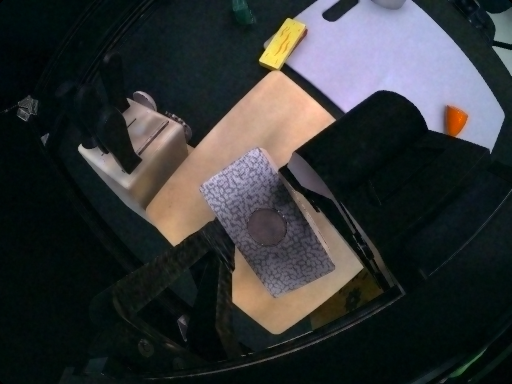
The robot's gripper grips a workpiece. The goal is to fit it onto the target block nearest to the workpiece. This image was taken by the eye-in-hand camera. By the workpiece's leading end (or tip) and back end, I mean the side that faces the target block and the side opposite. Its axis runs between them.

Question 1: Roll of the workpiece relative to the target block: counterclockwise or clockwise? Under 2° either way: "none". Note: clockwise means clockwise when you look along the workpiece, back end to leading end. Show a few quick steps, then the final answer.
Across its leading end, its midline runs from (237,165) to (303,266)
Matched to the target block, that would run from (236,165) to (304,266)
So it's rolled about 1° clockwise
Answer: none
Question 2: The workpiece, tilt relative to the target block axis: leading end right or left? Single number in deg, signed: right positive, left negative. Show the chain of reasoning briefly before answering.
Leading end at (272,218)
20 mm back along its center line: (267,229)
If it were straight, that would be at (270,227)
The difference has a component of 3.6 px left
At about 2.14 px/mm, that's 3.6 / 2.14 = 1.7 mm
Its back end leans asin(1.7 / 20) = 5° that way, so its leading end points right
Answer: 5
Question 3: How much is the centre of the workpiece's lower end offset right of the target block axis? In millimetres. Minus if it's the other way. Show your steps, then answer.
Leading end at (272,218), target block at (275,221)
Gap along the axis ≈ 5.4 mm
Pushed straight on, it lands at (272,216)
Its miss has a component of 2.6 px left
Scale that way ≈ 1.72 px/mm
Offset = 2.6 / 1.72 = 1.5 mm
Answer: -1.5
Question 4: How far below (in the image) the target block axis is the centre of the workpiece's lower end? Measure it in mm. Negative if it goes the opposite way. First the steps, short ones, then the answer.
Leading end at (272,218), target block at (275,221)
Gap along the axis ≈ 5.4 mm
Pushed straight on, it lands at (272,216)
Its miss has a component of 4.5 px up in the image
Scale that way ≈ 1.68 px/mm
Offset = 4.5 / 1.68 = 2.7 mm
Answer: -2.7
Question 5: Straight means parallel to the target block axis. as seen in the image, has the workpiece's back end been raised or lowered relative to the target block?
it's been lowered.
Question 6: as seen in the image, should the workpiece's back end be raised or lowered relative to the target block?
it should be raised.
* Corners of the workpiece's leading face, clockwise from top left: (212,182), (265,146), (331,252), (277,279)
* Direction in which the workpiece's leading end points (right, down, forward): [0.19, -0.15, 0.97]
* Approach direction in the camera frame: [0.11, -0.09, 0.99]
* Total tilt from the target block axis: 6°
